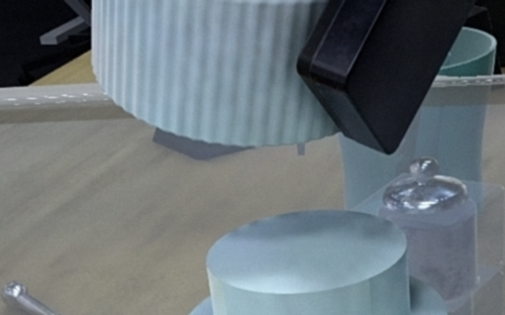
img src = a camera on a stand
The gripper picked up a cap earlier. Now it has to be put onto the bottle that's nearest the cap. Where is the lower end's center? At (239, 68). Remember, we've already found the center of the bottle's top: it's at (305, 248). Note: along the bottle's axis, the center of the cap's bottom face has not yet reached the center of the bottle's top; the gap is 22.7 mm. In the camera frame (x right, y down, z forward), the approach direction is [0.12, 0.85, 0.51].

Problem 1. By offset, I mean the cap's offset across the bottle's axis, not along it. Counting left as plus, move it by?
-6 mm
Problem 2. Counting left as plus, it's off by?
6 mm
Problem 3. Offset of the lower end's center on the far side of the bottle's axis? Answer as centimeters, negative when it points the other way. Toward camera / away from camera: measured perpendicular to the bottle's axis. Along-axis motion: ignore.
+1.2
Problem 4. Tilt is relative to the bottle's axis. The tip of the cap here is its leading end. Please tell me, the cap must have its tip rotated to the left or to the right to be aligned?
To the right.
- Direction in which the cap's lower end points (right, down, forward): [-0.08, 0.71, 0.70]
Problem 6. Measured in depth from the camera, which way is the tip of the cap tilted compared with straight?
Away from the camera
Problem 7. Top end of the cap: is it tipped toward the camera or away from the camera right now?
toward
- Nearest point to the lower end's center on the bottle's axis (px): (289, 87)
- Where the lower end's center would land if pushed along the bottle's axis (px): (257, 220)
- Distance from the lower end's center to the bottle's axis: 1.4 cm
